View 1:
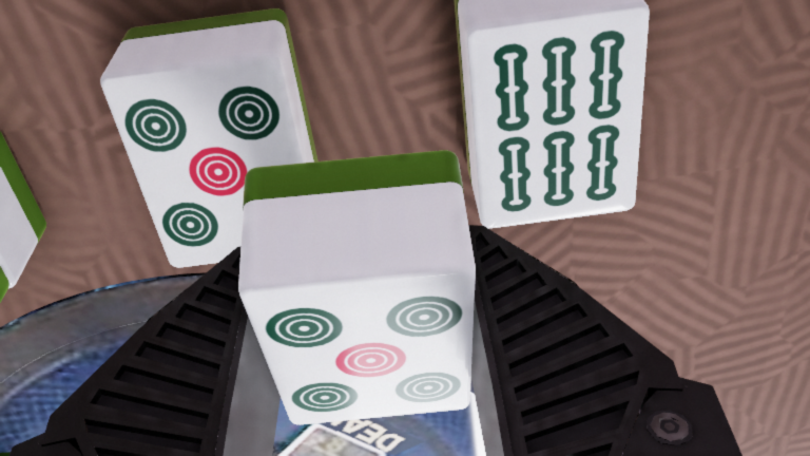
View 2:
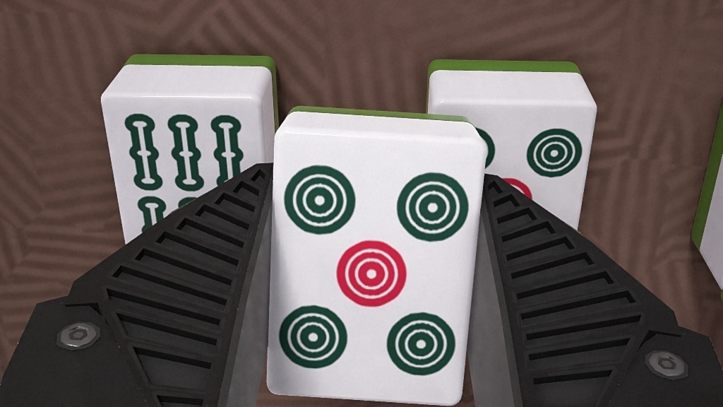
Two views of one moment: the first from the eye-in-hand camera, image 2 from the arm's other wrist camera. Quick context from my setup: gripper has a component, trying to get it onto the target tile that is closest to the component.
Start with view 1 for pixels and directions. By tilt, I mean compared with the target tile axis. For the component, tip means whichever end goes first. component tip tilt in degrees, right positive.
-4
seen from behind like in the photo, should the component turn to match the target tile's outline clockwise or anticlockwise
anticlockwise
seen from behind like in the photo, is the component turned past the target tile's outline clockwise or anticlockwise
clockwise
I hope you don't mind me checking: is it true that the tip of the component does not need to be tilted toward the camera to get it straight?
Yes
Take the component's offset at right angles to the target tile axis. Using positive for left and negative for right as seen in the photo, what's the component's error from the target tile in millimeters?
-30.1 mm
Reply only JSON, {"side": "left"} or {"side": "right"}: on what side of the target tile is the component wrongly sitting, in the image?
{"side": "right"}
